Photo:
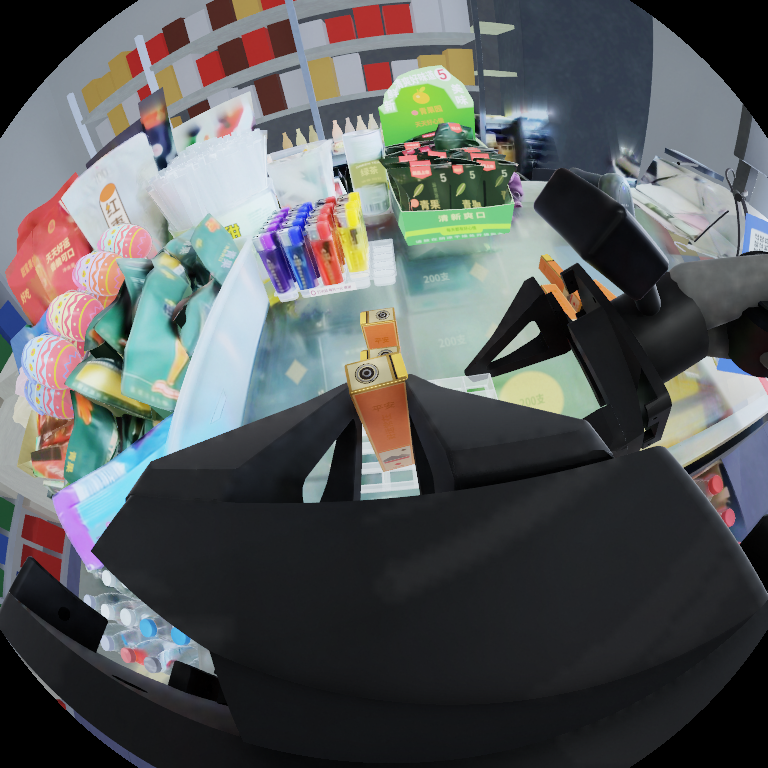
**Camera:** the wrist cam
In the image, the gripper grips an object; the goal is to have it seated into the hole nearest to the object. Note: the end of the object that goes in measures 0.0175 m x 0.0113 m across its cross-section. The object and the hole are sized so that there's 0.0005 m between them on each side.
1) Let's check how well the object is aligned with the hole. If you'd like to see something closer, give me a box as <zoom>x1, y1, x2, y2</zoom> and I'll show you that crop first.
<zoom>310, 370, 460, 520</zoom>
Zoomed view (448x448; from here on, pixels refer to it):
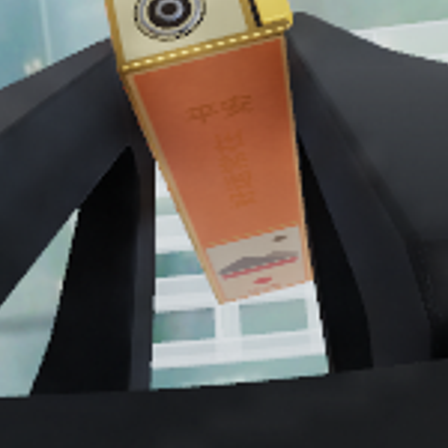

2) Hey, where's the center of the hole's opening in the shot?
(267, 302)

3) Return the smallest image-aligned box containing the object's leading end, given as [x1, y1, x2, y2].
[204, 223, 315, 306]

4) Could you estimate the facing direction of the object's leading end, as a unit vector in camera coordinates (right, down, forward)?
[0.12, 0.53, 0.84]

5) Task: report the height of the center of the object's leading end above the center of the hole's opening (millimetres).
20.0 mm

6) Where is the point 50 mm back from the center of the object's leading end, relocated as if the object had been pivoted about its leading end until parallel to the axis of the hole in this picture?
(219, 115)

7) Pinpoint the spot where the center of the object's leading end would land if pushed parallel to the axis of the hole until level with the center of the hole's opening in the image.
(269, 304)

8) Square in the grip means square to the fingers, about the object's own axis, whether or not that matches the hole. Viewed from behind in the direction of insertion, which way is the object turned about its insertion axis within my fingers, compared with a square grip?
Anticlockwise

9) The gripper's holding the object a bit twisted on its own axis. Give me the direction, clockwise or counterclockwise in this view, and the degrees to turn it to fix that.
Clockwise, 9°

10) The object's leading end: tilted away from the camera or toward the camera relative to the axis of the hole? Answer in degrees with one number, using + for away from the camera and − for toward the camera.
5

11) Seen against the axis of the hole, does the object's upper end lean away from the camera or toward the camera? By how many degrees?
Toward, 5°

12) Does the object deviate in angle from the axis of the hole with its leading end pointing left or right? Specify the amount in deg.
0°

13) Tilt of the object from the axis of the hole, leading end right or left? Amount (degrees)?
0°

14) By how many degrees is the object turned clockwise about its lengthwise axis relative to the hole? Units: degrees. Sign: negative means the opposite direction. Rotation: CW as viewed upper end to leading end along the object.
-9

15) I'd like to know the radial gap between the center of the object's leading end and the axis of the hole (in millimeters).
0.6 mm
